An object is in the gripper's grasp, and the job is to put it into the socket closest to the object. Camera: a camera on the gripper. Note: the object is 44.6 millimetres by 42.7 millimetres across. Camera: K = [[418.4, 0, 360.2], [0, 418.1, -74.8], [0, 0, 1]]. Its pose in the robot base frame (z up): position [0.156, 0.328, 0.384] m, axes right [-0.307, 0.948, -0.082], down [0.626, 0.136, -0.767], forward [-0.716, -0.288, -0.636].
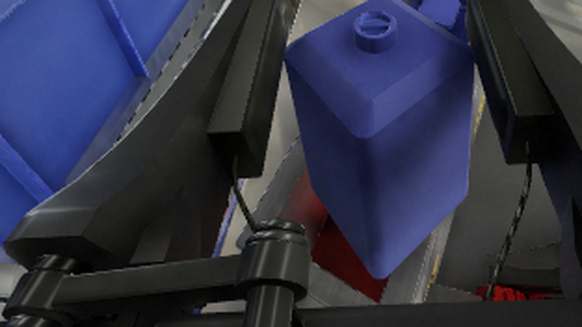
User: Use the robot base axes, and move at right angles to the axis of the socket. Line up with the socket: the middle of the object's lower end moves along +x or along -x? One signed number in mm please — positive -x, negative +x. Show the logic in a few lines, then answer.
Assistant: Move right ≈ -14.3 mm, along [-0.49, 0.87, 0.00]
Move farther from the camera ≈ 2.4 mm, along [-0.87, -0.49, 0.00]
x: -14.3 × -0.49 + 2.4 × -0.87 = 4.9 mm
Answer: -4.9

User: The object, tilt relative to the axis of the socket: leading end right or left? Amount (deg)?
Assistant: left, 3 degrees

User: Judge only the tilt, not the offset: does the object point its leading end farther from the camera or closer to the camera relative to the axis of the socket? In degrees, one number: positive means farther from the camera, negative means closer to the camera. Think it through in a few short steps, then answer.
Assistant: Leading end at [387, 186]
50 mm back along its center line: [379, 92]
If it were straight, that would be at [380, 124]
The difference has a component of 34.0 px farther from the camera
At about 3.14 px/mm, that's 34.0 / 3.14 = 10.8 mm
Its back end leans asin(10.8 / 50) = 12° that way, so its leading end points closer to the camera
Answer: -12

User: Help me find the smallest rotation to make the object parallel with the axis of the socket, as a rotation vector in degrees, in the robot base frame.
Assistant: [-4, 12, 0]

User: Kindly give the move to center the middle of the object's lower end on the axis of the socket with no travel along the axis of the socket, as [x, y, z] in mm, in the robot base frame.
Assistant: [4.9, -13.7, 0.0]

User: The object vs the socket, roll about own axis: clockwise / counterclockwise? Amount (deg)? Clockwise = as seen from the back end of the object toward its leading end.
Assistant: clockwise, 25 degrees

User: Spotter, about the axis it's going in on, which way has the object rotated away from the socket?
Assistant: Clockwise
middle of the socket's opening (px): [351, 198]
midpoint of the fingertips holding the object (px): [374, 6]
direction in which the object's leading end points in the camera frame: [0.08, 0.89, 0.45]
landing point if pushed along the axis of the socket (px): [388, 195]
